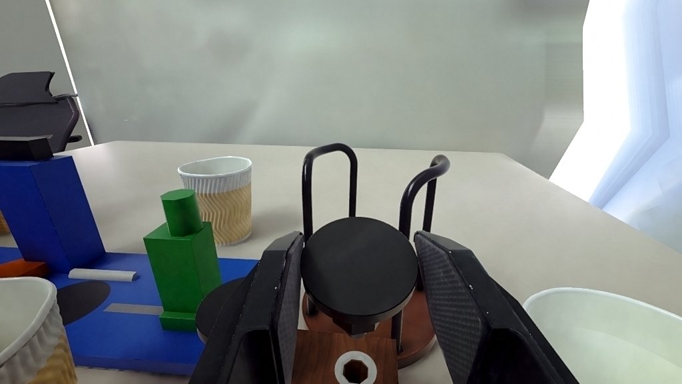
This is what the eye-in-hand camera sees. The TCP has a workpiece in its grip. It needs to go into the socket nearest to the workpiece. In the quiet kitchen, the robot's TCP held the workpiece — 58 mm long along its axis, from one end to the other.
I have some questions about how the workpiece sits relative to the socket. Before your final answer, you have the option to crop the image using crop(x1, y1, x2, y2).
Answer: crop(300, 224, 460, 384)
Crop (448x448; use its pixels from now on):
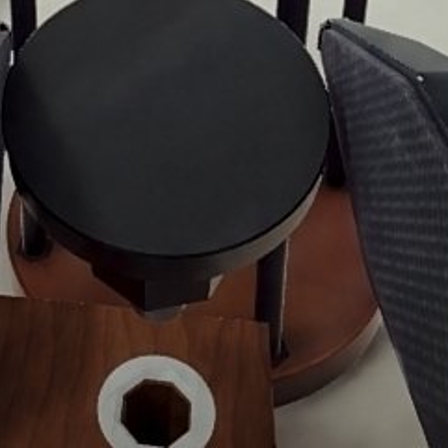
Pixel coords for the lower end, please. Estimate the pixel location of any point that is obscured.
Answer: (157, 301)
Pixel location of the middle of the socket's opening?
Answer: (156, 407)
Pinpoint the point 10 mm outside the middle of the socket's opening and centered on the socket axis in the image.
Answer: (157, 365)
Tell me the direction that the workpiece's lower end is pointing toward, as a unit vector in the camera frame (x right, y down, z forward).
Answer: [0.02, 0.76, 0.65]
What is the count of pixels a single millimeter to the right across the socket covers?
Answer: 5.9
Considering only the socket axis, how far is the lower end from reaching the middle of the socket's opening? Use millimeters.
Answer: 17.4 mm
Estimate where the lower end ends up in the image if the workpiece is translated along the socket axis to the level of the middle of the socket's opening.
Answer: (155, 375)
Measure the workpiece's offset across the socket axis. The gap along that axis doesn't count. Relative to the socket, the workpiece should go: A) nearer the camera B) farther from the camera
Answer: A
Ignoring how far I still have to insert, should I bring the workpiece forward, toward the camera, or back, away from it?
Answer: I should bring it forward.
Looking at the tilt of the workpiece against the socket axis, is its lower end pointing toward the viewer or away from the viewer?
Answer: Away
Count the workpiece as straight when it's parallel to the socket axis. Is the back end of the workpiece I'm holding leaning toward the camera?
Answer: Yes.
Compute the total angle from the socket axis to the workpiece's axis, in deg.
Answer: 20 degrees
